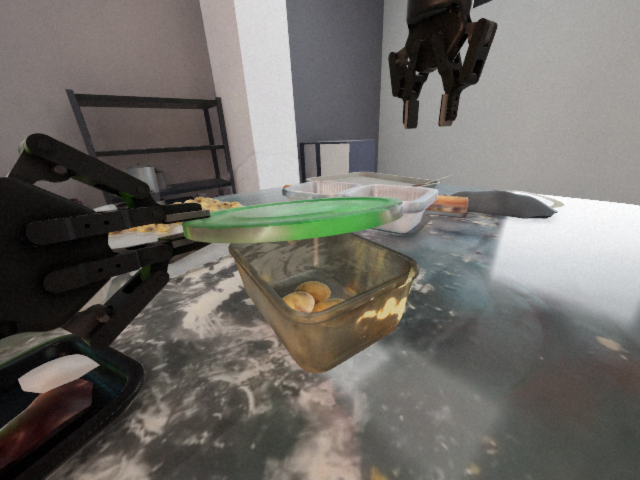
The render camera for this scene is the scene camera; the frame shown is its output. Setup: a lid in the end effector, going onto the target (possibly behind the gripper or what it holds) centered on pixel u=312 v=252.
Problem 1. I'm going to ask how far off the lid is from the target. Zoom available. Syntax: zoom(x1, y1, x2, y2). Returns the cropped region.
zoom(170, 90, 560, 480)
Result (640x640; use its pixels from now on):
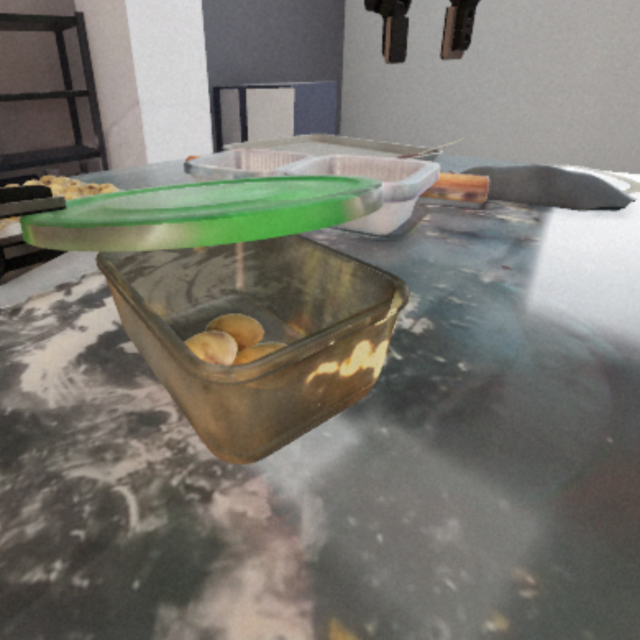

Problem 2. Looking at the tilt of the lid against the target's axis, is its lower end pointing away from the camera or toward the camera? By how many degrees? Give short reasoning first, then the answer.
If it were straight, the lid would be seen about 73° from end-on
It's seen about 83° from end-on
Its tail end leans 83 - 73 = 10° away from the camera, so its lower end points toward the camera
=> 10 degrees toward

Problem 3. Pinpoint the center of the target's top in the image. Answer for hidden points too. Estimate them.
[234, 266]

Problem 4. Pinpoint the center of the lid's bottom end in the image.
[208, 210]

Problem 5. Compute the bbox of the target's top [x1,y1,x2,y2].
[86, 211, 431, 394]

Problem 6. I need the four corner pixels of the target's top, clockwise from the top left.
[86, 249], [245, 211], [431, 288], [208, 394]

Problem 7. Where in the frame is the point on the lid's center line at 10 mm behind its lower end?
[206, 193]

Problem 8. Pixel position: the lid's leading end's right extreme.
[371, 194]

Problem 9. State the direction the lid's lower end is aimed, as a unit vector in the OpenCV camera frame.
[0.08, 0.97, 0.22]

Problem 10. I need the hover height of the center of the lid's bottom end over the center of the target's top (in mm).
35.8

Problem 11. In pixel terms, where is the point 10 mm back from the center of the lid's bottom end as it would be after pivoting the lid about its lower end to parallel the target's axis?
[207, 193]

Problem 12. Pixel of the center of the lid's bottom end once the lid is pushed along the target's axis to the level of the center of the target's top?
[213, 265]

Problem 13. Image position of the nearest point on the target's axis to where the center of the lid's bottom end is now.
[231, 210]
